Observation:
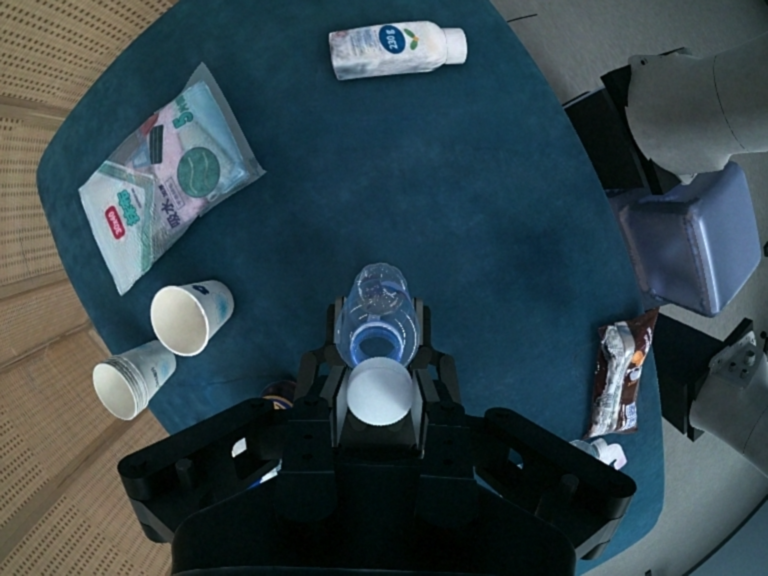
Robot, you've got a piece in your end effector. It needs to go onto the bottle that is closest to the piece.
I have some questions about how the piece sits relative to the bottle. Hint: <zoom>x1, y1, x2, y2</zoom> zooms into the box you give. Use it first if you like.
<zoom>310, 310, 450, 450</zoom>
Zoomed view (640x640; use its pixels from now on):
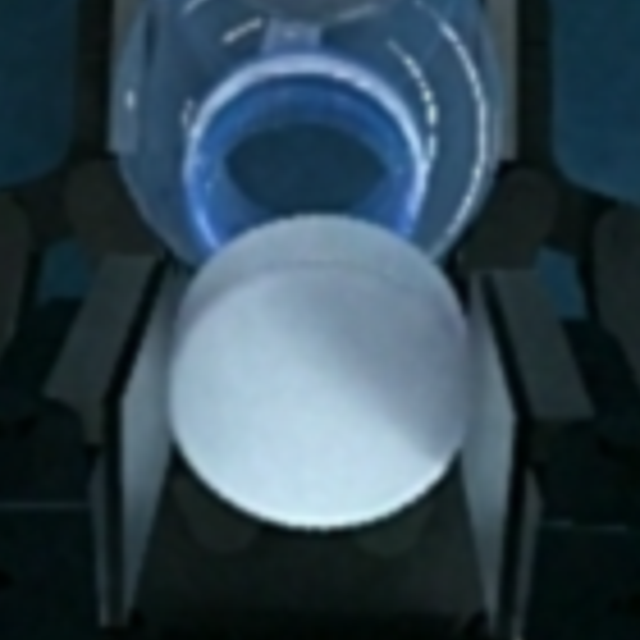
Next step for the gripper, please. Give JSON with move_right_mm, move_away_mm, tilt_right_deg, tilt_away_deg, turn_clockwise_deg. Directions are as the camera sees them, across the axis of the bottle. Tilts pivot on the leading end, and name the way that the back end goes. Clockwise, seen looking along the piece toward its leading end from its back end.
{"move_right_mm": -2.9, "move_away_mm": -3.1, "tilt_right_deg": 1, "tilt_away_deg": 4, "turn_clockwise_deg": 0}
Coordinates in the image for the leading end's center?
(320, 351)
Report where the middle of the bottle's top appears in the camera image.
(301, 213)
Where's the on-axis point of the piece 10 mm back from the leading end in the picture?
(318, 392)
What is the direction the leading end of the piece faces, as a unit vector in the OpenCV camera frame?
[0.01, -0.14, 0.99]
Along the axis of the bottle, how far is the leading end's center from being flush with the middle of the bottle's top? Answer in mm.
29.2 mm
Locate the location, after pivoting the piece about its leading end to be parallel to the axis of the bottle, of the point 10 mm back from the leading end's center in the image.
(319, 399)
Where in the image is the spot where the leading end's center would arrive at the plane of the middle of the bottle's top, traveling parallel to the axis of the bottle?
(324, 237)
